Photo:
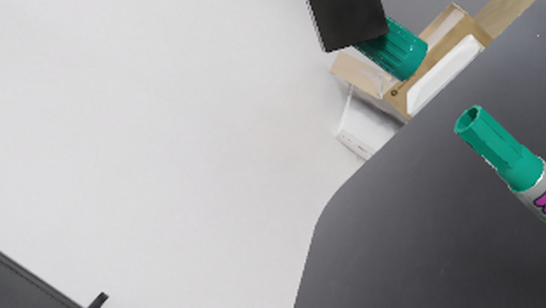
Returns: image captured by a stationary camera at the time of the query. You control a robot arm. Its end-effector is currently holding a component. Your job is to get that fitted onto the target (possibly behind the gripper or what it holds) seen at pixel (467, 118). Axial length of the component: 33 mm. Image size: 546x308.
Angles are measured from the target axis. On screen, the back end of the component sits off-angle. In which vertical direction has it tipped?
Down

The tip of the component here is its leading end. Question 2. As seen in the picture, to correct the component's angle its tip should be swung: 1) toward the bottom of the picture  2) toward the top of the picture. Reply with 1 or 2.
1

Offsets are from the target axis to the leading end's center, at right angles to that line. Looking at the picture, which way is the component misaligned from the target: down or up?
Up

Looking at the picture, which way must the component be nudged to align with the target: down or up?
Down

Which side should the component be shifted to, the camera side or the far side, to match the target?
The camera side, 9 mm.

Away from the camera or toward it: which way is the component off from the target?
away

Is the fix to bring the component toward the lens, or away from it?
Toward the lens, 9 mm.

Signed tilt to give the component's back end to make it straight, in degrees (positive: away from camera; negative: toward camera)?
+3°

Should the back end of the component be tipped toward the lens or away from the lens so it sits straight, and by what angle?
Away from the lens, 3°
